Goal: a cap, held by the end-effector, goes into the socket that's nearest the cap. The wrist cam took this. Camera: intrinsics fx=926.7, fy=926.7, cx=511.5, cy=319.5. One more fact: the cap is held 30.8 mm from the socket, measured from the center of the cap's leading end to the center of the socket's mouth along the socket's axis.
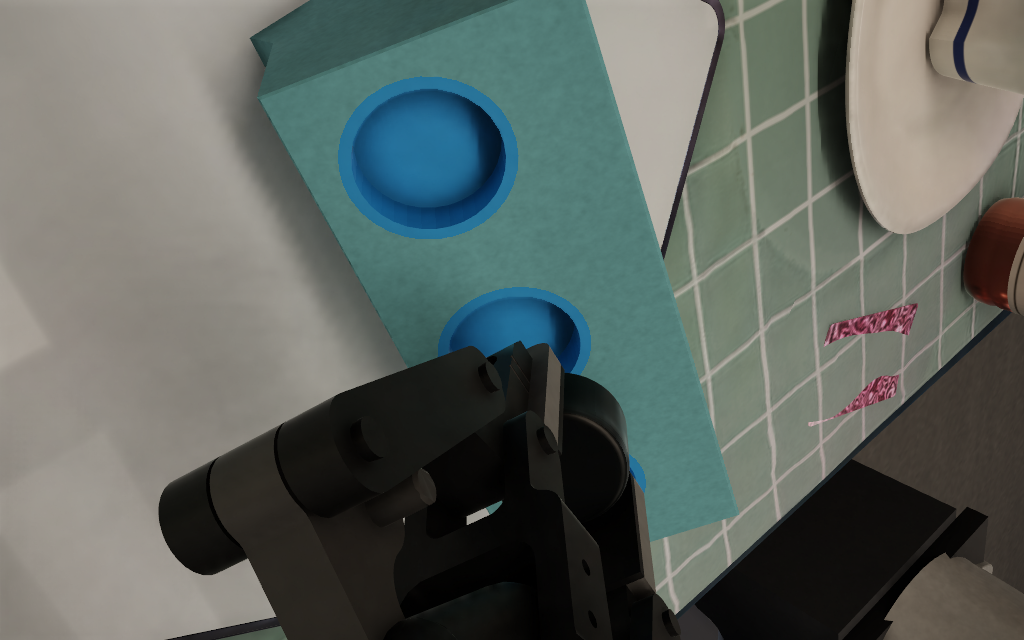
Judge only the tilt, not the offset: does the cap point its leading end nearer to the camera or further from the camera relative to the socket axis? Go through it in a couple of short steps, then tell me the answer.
If it were straight, the cap would be seen about 44° from end-on
It's seen about 32° from end-on
Its back end leans 44 - 32 = 12° nearer to the camera, so its leading end points further from the camera
=> further
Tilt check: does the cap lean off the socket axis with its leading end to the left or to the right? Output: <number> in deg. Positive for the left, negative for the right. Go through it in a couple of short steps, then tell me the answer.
Leading end at x=558, y=430
10 mm back along its center line: x=558, y=455
If it were straight, that would be at x=565, y=462
The difference has a component of 5.4 px to the left
At about 4.59 px/mm, that's 5.4 / 4.59 = 1.2 mm
Its back end leans asin(1.2 / 10) = 7° that way, so its leading end points to the right
=> -7
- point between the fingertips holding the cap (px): x=554, y=449
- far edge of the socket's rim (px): x=524, y=399
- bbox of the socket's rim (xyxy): [448, 296, 580, 400]
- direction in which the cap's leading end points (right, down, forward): [0.05, -0.43, 0.90]
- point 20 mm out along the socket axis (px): x=523, y=403
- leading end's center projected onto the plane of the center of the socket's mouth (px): x=541, y=347
